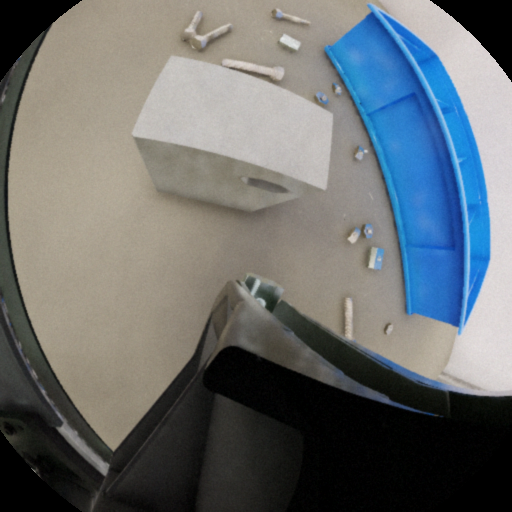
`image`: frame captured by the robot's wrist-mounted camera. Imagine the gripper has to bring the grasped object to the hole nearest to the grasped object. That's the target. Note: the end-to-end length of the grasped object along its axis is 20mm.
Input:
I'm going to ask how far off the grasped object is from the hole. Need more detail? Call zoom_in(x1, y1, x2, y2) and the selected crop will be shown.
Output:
zoom_in(200, 160, 390, 350)
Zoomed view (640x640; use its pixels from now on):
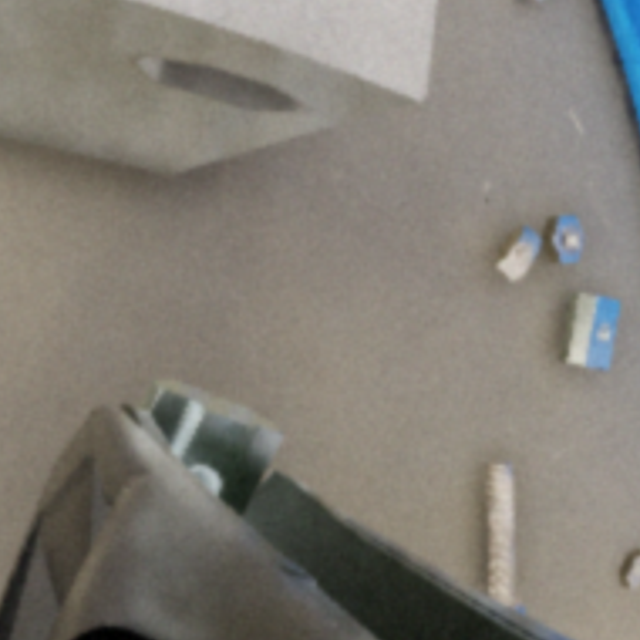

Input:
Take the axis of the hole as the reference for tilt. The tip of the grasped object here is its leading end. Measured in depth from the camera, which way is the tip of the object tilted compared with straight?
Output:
Toward the camera

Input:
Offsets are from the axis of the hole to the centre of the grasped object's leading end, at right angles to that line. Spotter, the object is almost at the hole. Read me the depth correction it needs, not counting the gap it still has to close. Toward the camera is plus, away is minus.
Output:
+11 mm

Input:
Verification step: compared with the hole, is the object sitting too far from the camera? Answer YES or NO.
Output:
YES

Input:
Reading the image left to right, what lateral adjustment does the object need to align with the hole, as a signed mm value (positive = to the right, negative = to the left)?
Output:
-7 mm

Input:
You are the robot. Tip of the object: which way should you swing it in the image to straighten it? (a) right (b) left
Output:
b

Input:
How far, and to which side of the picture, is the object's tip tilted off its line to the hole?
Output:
14.9° to the right
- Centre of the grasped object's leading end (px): (219, 404)
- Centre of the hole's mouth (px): (221, 86)
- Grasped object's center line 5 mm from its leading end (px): (201, 439)
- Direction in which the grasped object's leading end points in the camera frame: [0.43, -0.90, -0.12]
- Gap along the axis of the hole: 36 mm
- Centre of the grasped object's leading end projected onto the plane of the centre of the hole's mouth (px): (271, 123)
